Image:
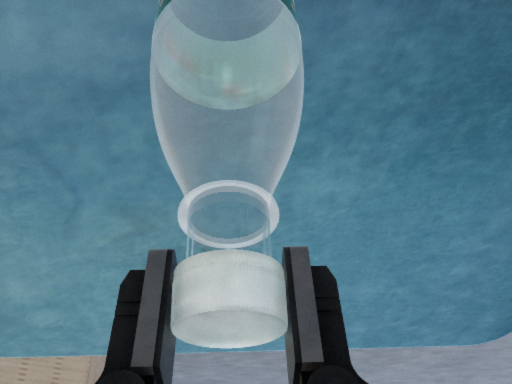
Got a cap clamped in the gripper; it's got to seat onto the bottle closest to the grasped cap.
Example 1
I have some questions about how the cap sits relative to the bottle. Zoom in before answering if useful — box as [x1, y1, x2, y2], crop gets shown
[160, 200, 310, 350]
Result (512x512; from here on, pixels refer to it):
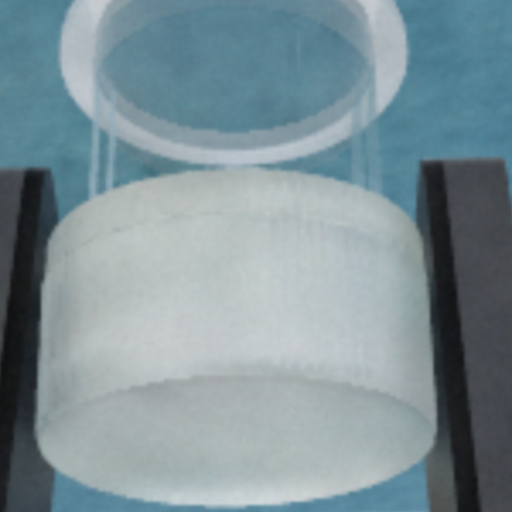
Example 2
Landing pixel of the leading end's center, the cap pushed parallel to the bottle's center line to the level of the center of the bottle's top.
[235, 205]
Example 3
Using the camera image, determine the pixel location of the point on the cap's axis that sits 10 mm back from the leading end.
[236, 367]
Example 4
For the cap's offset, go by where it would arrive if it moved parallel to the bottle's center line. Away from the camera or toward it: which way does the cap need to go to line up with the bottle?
away
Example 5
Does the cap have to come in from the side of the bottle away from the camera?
No
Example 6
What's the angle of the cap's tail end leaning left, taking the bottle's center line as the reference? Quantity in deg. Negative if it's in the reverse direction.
-0.3
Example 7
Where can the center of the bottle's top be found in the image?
[235, 218]
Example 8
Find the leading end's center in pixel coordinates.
[235, 250]
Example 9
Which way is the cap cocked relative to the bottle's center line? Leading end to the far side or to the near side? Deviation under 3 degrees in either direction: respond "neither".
near side
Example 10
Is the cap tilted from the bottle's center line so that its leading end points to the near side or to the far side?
near side
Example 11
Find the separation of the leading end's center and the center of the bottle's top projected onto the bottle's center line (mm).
4.5 mm
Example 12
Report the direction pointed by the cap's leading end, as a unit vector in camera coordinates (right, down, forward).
[-0.03, -0.84, 0.53]
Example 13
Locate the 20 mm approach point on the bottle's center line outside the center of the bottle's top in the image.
[235, 432]
